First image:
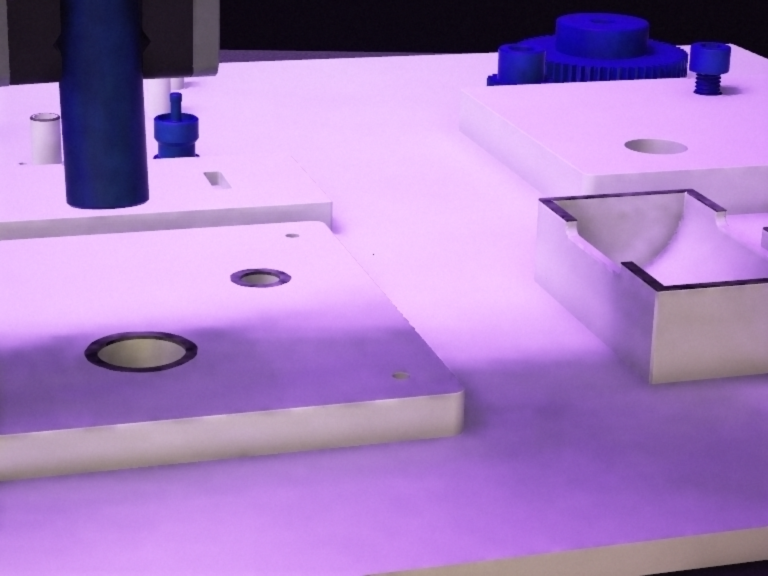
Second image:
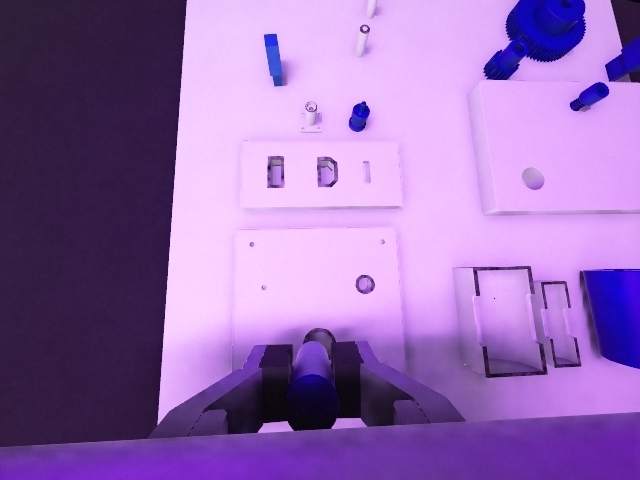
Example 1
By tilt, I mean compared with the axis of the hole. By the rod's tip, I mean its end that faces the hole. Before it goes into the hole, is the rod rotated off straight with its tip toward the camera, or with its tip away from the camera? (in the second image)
It's rotated with its tip away from the camera.

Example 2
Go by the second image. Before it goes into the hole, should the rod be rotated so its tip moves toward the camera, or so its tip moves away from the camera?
It should be rotated so its tip moves toward the camera.

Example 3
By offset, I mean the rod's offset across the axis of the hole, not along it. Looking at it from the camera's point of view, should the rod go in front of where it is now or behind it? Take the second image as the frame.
behind

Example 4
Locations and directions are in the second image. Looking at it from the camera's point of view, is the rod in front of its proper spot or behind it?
front

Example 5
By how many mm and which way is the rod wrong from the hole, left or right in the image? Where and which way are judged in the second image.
4.7 mm left

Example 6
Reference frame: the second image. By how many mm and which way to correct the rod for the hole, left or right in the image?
4.7 mm right

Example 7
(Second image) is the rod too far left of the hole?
yes
